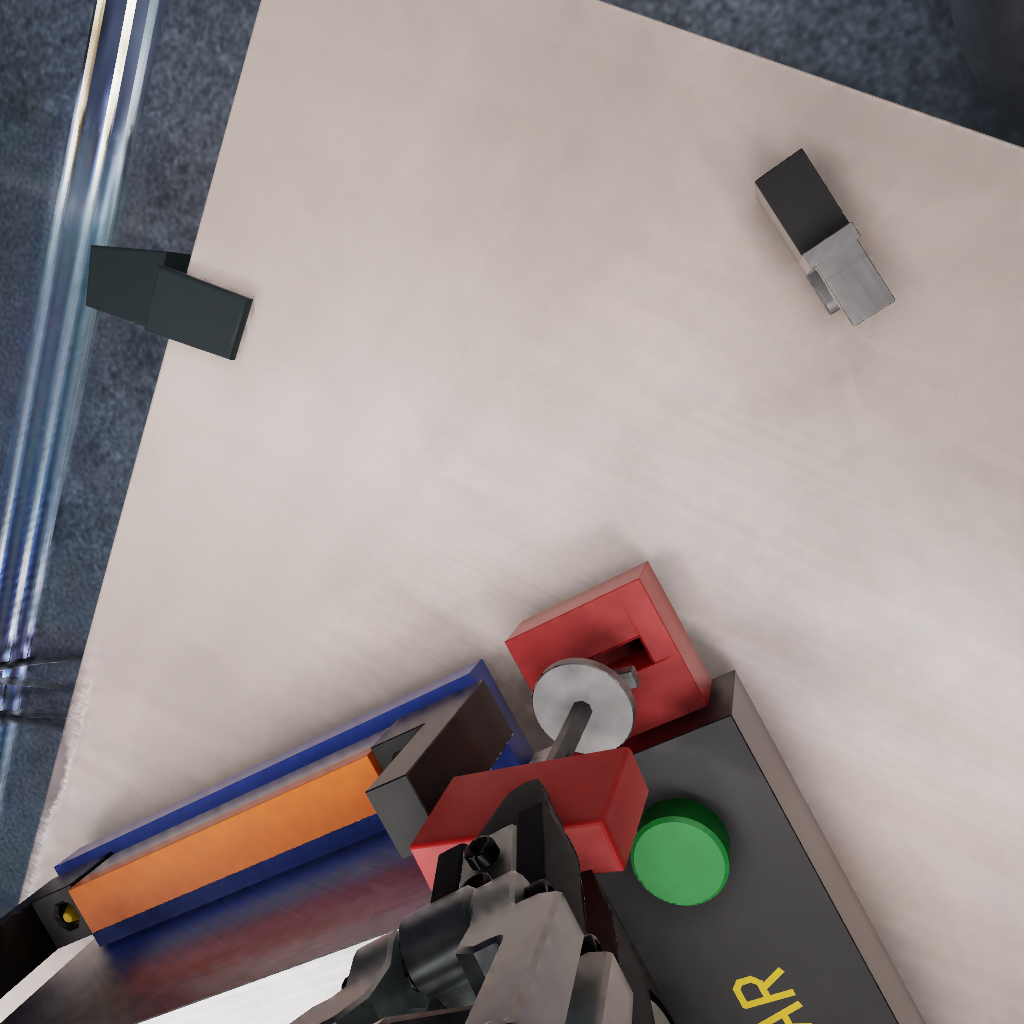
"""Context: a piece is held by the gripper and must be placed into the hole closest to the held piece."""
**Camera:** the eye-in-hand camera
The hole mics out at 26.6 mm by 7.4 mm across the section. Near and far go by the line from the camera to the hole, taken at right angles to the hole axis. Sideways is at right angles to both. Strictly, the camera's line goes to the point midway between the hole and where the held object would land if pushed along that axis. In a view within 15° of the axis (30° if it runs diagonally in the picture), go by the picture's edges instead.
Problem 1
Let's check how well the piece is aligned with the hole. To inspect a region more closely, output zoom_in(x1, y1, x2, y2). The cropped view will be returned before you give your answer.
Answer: zoom_in(450, 570, 720, 840)
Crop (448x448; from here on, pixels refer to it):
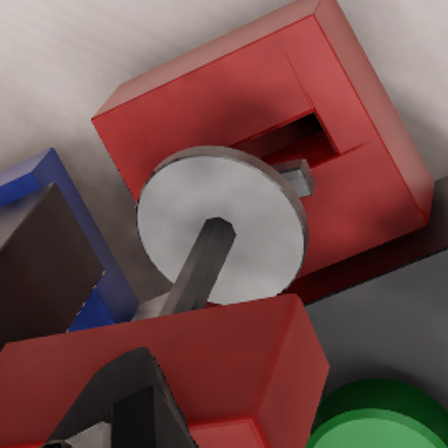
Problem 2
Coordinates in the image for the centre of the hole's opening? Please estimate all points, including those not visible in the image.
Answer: (251, 165)
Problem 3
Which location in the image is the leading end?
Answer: (243, 180)
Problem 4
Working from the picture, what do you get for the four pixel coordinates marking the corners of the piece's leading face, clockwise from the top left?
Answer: (172, 182), (307, 152), (317, 178), (182, 206)
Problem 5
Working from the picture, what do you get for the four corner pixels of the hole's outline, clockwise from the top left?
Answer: (168, 176), (313, 111), (337, 154), (191, 217)
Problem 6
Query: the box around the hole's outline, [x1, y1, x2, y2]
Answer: [168, 111, 337, 217]
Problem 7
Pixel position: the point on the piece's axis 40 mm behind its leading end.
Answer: (170, 334)
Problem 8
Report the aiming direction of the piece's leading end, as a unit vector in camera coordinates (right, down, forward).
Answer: [0.33, -0.35, 0.88]
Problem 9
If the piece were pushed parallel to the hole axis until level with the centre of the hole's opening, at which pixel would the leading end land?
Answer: (250, 166)
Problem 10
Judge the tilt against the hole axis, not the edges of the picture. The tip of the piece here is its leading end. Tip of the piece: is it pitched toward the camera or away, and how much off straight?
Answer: Toward, 10°
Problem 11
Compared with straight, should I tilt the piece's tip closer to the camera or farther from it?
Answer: Farther from the camera.
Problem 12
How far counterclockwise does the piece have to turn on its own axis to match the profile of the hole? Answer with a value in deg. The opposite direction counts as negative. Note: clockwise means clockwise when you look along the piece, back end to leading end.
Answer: 8
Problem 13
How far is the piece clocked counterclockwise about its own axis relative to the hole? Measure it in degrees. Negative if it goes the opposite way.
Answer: -8
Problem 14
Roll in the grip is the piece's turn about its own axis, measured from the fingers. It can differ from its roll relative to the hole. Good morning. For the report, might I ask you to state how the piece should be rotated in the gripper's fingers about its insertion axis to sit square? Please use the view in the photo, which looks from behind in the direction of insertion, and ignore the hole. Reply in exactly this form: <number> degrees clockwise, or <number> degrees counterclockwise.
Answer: 7 degrees counterclockwise
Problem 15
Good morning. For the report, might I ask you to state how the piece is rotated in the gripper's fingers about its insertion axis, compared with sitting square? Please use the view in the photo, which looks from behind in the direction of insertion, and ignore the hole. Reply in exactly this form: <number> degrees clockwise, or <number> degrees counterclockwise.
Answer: 7 degrees clockwise
